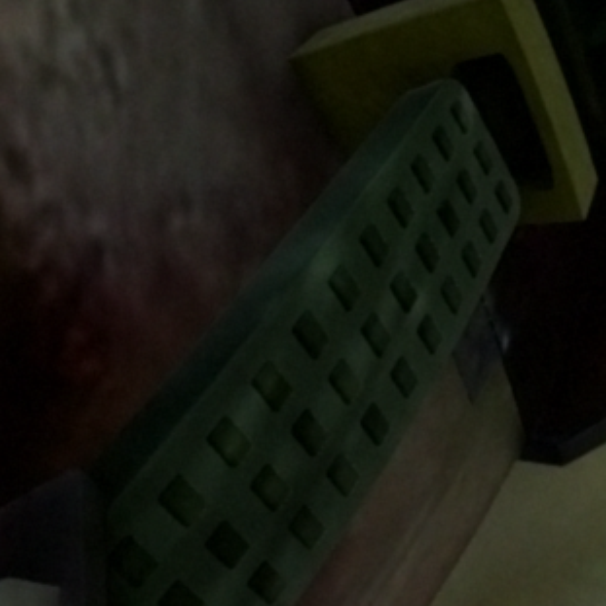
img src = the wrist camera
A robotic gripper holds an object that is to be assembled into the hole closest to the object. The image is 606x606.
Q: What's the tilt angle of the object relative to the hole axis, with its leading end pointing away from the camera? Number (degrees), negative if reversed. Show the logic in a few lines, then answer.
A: Leading end at (468, 144)
50 mm back along its center line: (396, 259)
If it were straight, that would be at (397, 259)
The difference has a component of 0.7 px further from the camera
At about 2.7 px/mm, that's 0.7 / 2.7 = 0.3 mm
Its rear end leans asin(0.3 / 50) = 0° that way
So: 0
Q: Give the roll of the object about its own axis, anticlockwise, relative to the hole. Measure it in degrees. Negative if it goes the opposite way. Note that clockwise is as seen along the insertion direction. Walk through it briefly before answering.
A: Across its leading end, its midline runs from (435, 86) to (497, 199)
Matched to the hole, that would run from (440, 84) to (491, 200)
So it's rolled about 6° anticlockwise
So: 6
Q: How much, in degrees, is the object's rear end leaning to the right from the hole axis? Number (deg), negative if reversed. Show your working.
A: Leading end at (468, 144)
50 mm back along its center line: (396, 259)
If it were straight, that would be at (397, 259)
The difference has a component of 1.3 px to the left
At about 4.22 px/mm, that's 1.3 / 4.22 = 0.3 mm
Its rear end leans asin(0.3 / 50) = 0° that way
So: 0
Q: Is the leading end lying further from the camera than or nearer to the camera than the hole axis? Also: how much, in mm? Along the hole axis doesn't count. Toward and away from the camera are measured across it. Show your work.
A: Leading end at (468, 144), hole at (503, 128)
Gap along the axis ≈ 13.5 mm
Pushed straight in, it lands at (482, 120)
Its miss has a component of 4.3 px further from the camera
Scale that way ≈ 2.66 px/mm
Offset = 4.3 / 2.66 = 1.6 mm
So: further, 1.6 mm
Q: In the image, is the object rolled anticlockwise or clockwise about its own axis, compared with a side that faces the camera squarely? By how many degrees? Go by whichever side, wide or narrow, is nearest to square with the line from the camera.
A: clockwise, 36 degrees
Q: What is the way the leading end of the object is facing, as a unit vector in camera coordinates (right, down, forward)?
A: [0.61, -0.65, 0.46]
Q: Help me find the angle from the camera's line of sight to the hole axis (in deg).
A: 36 degrees
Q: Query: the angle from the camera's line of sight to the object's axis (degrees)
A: 39 degrees
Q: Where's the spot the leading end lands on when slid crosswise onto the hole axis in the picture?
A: (490, 153)
